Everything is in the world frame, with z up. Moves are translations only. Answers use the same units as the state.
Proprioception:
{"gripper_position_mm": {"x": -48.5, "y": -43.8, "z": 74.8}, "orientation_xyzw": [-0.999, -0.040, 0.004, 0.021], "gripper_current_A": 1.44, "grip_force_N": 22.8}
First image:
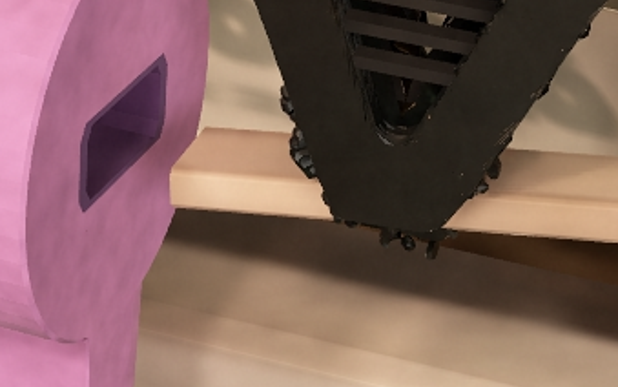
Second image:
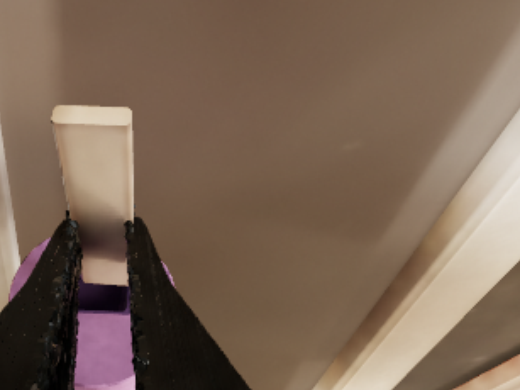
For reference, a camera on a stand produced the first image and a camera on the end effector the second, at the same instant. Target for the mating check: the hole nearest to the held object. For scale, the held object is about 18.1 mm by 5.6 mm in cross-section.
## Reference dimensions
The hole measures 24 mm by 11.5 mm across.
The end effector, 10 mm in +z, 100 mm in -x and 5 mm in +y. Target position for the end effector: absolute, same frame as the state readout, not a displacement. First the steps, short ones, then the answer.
Now at {"x": -48.5, "y": -43.8, "z": 74.8}
Move by {"x": -100.0, "y": 5.0, "z": 10.0}
x: -48.5 - 100.0 = -148.5
y: -43.8 + 5.0 = -38.8
z: 74.8 + 10.0 = 84.8
=> {"x": -148.5, "y": -38.8, "z": 84.8}
